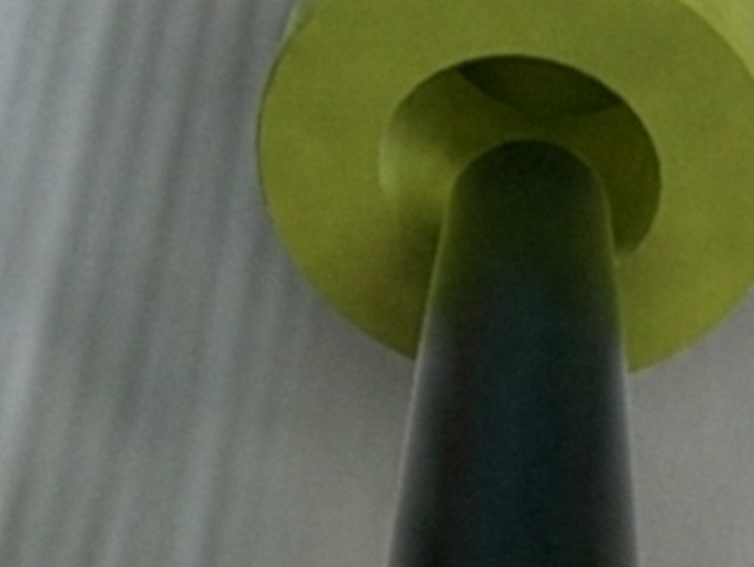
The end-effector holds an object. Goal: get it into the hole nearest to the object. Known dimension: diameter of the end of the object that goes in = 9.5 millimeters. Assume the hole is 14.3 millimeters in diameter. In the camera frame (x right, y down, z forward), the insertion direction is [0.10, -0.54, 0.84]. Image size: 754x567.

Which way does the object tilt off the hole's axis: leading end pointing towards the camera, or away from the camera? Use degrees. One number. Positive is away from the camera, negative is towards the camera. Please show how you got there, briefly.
If it were straight, the object would be seen about 34° from end-on
It's seen about 29° from end-on
Its rear end leans 34 - 29 = 5° towards the camera, so its leading end points away from the camera
Final answer: 5
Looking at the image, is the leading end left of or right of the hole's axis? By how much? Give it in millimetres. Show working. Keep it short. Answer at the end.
Leading end at [528, 191], hole at [519, 176]
Gap along the axis ≈ 0.4 mm
Pushed straight in, it lands at [529, 187]
Its miss has a component of 12.0 px right
Scale that way ≈ 19.93 px/mm
Offset = 12.0 / 19.93 = 0.6 mm
Final answer: right, 0.6 mm
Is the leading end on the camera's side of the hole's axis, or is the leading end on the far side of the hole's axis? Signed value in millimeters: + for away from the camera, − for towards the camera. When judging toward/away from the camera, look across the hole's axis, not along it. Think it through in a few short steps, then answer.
Leading end at [528, 191], hole at [519, 176]
Gap along the axis ≈ 0.4 mm
Pushed straight in, it lands at [529, 187]
Its miss has a component of 8.1 px away from the camera
Scale that way ≈ 16.54 px/mm
Offset = 8.1 / 16.54 = 0.5 mm
Final answer: 0.5
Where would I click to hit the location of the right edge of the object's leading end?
[604, 204]
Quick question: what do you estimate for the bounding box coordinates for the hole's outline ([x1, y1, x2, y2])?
[379, 55, 660, 292]
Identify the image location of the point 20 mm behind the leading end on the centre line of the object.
[519, 416]
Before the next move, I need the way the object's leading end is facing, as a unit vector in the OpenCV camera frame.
[0.01, -0.48, 0.88]
